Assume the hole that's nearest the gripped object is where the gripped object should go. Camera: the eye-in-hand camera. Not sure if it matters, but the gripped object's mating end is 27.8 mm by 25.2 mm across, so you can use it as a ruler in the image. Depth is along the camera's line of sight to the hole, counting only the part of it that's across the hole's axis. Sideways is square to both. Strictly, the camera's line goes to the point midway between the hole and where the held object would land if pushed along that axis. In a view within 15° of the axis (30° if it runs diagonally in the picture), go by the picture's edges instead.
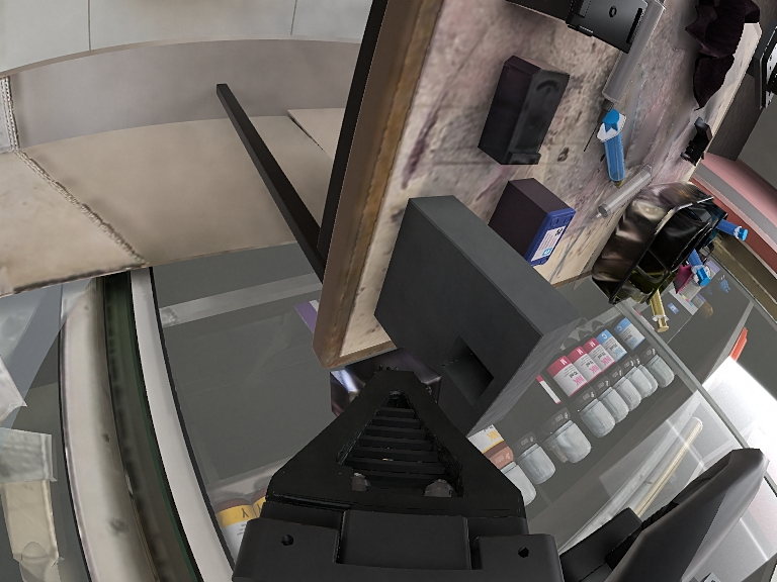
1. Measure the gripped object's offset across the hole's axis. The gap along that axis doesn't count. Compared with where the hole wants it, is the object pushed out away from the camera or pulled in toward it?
Pulled in

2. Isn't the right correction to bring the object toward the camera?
No

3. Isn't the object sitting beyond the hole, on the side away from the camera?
No

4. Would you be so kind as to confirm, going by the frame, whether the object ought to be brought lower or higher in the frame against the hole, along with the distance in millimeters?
Lower, 3.4 mm

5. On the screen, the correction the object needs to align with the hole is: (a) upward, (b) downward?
(b) downward

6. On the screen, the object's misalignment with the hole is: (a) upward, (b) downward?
(a) upward

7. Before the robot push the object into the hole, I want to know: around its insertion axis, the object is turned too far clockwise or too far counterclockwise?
Too far counterclockwise

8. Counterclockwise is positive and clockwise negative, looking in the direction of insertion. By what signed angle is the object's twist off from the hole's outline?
+21°
